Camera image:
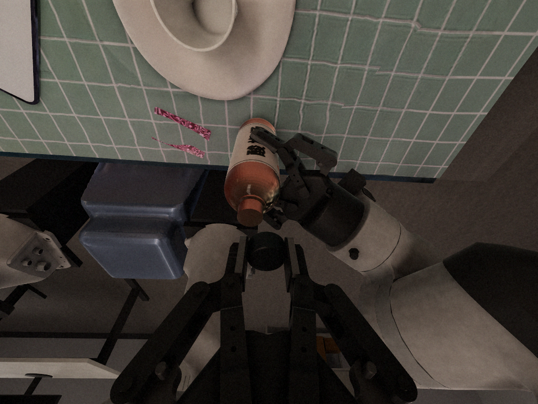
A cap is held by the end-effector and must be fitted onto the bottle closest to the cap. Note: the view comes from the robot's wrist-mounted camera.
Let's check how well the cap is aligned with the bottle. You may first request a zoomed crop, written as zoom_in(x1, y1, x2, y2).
zoom_in(200, 190, 310, 300)
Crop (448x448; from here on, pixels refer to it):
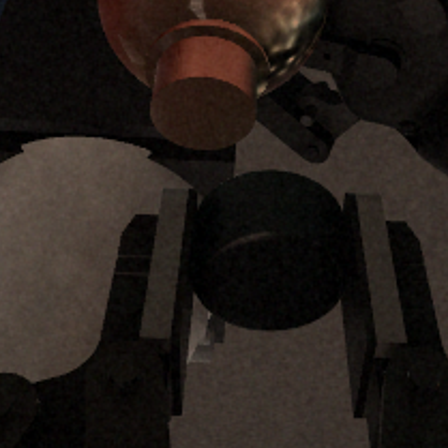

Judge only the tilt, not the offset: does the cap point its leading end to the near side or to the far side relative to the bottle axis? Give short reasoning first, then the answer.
If it were straight, the cap would be seen about 54° from end-on
It's seen about 47° from end-on
Its tail end leans 54 - 47 = 7° to the near side, so its leading end points to the far side
=> far side

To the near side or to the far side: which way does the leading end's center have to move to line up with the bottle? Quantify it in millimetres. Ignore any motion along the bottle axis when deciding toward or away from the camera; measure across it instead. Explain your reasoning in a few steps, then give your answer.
Leading end at (269, 222), bottle at (203, 114)
Gap along the axis ≈ 31.3 mm
Pushed straight on, it lands at (270, 113)
Its miss has a component of 4.3 px to the near side
Scale that way ≈ 2.92 px/mm
Offset = 4.3 / 2.92 = 1.5 mm
=> far side, 1.5 mm

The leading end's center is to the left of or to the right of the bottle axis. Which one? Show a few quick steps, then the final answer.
Leading end at (269, 222), bottle at (203, 114)
Gap along the axis ≈ 31.3 mm
Pushed straight on, it lands at (270, 113)
Its miss has a component of 67.5 px right
Scale that way ≈ 4.24 px/mm
Offset = 67.5 / 4.24 = 15.9 mm
=> right
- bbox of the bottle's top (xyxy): [150, 76, 256, 150]
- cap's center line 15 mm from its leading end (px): (269, 280)
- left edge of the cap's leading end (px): (196, 219)
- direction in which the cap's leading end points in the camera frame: [-0.01, -0.58, 0.82]
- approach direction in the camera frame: [0.00, -0.67, 0.74]
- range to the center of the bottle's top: 19.9 cm
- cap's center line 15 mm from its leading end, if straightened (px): (269, 286)
